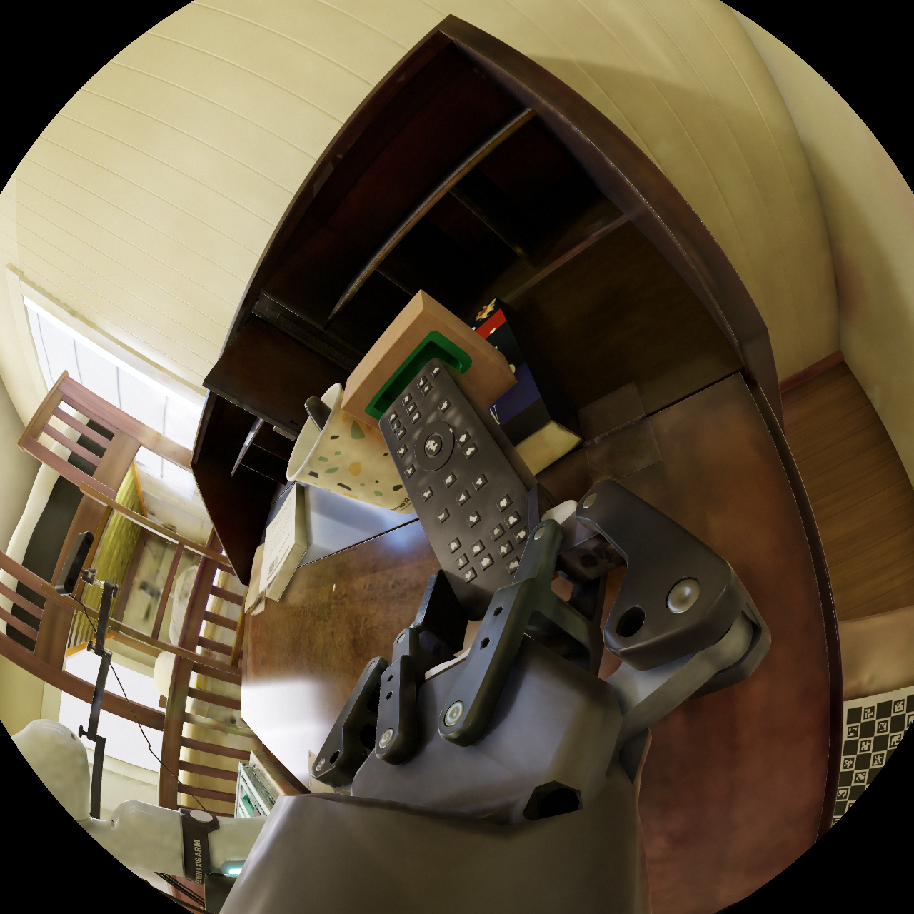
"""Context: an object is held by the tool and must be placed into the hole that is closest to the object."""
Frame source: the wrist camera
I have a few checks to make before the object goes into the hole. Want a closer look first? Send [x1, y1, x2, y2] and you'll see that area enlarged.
[230, 230, 630, 630]
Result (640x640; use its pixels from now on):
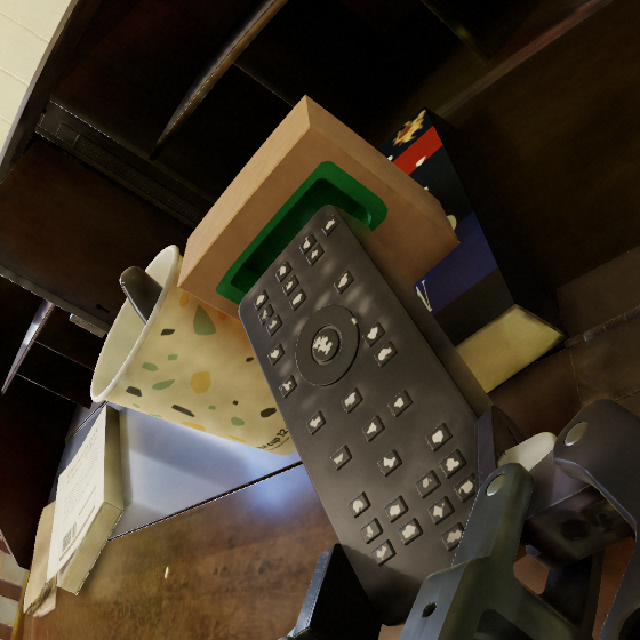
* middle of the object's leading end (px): (300, 264)
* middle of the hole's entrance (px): (299, 249)
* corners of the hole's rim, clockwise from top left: (320, 175), (376, 216), (282, 314), (227, 282)
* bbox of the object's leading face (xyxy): [236, 201, 364, 318]
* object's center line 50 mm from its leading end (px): (352, 357)
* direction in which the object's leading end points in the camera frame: [-0.42, -0.73, 0.55]
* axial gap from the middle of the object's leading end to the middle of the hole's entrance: 10.5 mm
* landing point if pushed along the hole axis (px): (299, 249)
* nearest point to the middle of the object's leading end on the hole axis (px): (300, 264)
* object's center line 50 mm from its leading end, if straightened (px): (306, 350)

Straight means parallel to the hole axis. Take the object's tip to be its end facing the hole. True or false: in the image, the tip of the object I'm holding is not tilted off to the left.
False

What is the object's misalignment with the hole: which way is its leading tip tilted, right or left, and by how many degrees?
Left, 18 degrees

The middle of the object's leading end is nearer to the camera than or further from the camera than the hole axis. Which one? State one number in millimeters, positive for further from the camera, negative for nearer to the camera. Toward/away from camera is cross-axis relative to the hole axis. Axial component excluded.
0.0

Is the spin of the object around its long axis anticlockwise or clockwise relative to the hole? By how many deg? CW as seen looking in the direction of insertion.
clockwise, 2°

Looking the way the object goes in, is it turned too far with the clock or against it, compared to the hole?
With it

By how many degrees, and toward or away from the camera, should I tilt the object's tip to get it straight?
9 degrees, away from the camera.
